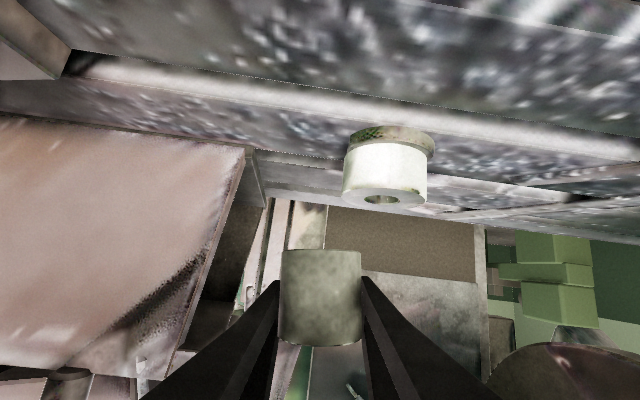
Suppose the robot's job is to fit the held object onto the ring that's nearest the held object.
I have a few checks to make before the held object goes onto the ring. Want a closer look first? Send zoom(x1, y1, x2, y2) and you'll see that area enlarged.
zoom(160, 0, 550, 390)
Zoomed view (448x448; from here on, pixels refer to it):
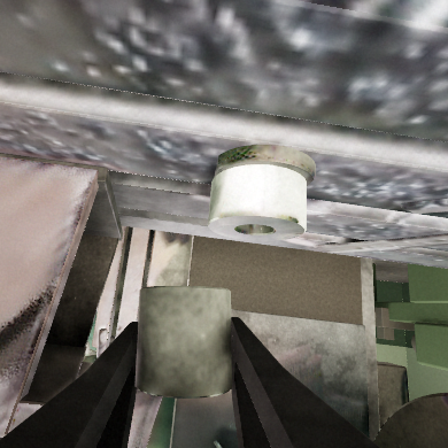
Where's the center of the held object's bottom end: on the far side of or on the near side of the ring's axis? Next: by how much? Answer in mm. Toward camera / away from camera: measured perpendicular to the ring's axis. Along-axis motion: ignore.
near side, 10.6 mm
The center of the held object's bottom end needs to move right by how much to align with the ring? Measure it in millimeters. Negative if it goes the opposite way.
25.6
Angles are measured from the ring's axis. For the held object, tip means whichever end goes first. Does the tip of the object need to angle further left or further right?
Further right
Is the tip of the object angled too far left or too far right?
Too far left
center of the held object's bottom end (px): x=185, y=289
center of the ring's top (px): x=254, y=230
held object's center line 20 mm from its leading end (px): x=184, y=345
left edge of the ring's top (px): x=207, y=226
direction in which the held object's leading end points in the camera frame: [0.02, -0.96, 0.26]
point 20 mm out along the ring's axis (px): x=252, y=277
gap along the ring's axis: 28.2 mm
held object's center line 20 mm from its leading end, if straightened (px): x=178, y=345
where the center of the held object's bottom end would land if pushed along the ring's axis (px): x=192, y=218
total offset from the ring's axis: 27.7 mm
